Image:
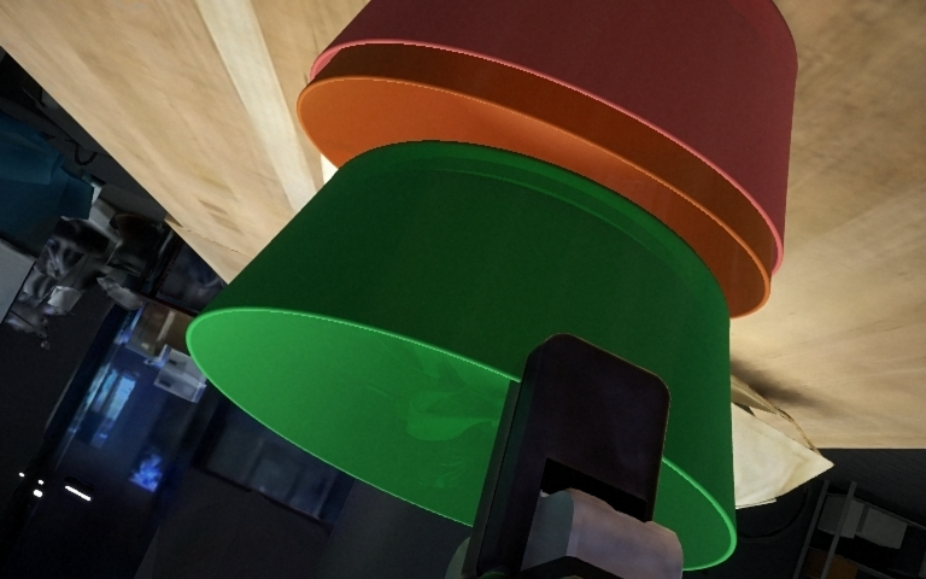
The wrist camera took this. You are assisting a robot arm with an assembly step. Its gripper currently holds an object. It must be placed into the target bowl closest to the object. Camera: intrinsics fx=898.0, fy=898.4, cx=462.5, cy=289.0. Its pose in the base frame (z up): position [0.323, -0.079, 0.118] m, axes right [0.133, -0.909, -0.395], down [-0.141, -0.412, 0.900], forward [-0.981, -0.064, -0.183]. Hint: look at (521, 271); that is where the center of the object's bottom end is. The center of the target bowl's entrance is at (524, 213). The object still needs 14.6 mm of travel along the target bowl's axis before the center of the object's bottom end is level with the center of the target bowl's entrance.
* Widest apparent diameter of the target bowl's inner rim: 500 px
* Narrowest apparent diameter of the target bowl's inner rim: 147 px
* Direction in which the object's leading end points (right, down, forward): [0.36, -0.84, 0.41]
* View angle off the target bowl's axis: 73 degrees
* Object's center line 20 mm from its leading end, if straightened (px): (488, 349)
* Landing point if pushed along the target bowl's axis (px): (545, 215)
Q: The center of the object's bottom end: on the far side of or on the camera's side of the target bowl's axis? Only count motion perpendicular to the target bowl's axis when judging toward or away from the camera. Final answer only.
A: Camera's side
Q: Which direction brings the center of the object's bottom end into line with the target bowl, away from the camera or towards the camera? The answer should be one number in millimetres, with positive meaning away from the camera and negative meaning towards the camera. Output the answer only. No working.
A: 6
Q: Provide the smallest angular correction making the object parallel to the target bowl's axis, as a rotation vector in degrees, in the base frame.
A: [0, -14, 0]
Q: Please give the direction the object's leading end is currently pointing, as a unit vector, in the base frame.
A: [-0.24, 0.00, -0.97]
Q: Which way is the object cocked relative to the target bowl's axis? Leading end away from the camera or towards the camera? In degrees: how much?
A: 14 degrees away
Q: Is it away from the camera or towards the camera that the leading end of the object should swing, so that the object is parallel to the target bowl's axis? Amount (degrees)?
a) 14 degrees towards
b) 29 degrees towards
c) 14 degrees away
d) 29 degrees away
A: a
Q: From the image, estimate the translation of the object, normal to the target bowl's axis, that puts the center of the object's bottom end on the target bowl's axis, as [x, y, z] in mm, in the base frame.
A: [-6.3, 4.2, 0.0]
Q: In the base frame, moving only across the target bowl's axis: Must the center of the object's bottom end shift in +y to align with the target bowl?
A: Yes
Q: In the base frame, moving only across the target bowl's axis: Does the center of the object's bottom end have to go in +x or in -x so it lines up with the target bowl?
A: -x
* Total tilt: 14 degrees
